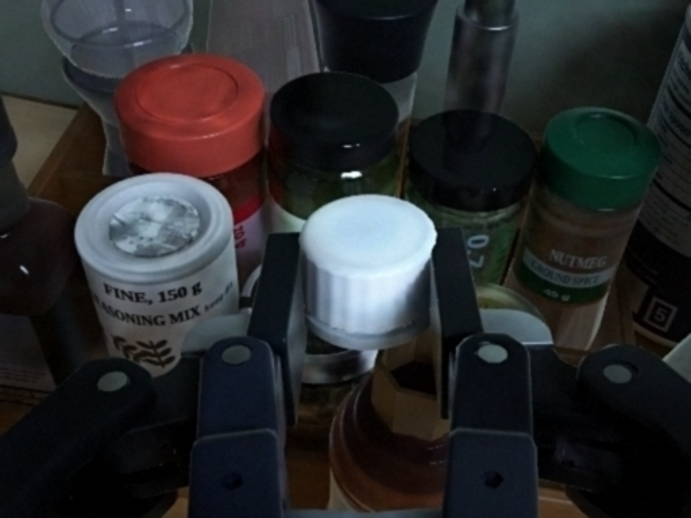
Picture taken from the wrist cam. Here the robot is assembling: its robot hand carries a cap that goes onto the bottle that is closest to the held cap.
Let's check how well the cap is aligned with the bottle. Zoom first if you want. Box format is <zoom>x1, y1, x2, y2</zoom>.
<zoom>170, 188, 500, 518</zoom>
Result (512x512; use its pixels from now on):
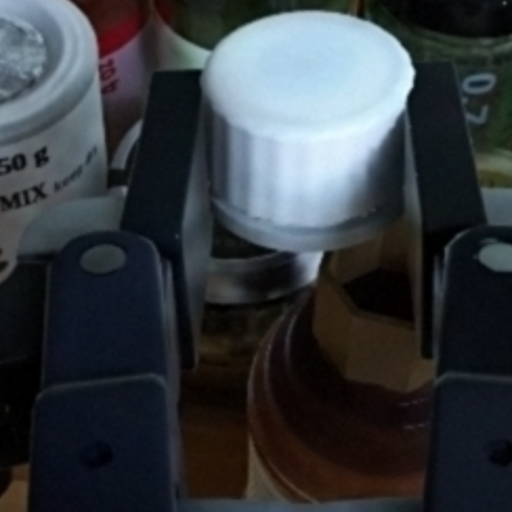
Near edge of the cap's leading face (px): (294, 254)
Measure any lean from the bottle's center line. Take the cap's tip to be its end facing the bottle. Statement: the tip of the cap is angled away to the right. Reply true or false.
true
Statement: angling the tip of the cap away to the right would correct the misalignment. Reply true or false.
false
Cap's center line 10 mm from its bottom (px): (307, 121)
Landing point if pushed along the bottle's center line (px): (303, 249)
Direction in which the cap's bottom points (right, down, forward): [0.04, 0.78, 0.62]
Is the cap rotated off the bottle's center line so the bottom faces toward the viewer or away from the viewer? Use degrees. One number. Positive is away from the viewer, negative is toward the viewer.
-7
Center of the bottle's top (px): (401, 260)
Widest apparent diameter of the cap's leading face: 216 px
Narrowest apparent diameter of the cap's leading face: 144 px
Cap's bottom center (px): (309, 177)
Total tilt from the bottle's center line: 8 deg
